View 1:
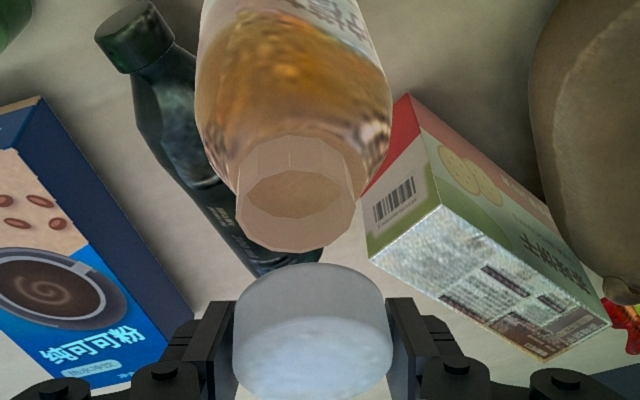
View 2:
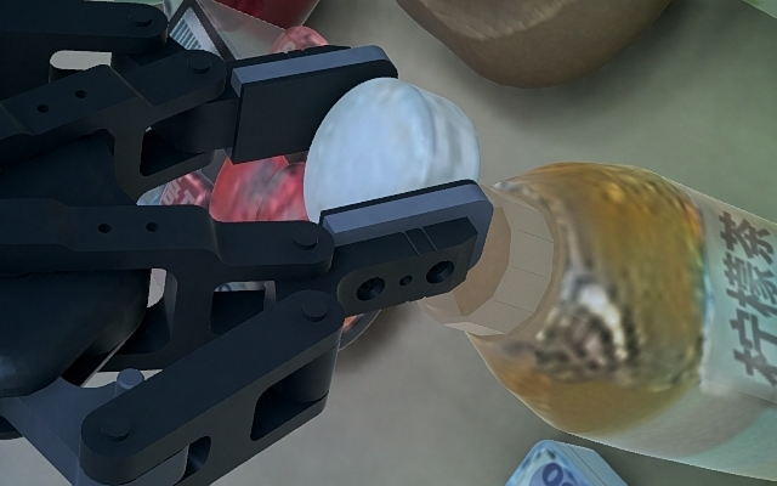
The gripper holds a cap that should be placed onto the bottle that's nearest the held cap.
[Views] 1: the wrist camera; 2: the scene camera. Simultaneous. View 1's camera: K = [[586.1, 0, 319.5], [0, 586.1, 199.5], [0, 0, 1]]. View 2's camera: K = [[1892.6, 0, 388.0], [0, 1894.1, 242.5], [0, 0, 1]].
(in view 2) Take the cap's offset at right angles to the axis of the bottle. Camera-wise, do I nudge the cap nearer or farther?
farther

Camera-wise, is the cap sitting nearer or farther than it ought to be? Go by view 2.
nearer

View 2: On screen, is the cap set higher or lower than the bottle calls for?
higher

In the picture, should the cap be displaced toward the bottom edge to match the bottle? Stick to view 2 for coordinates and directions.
Yes
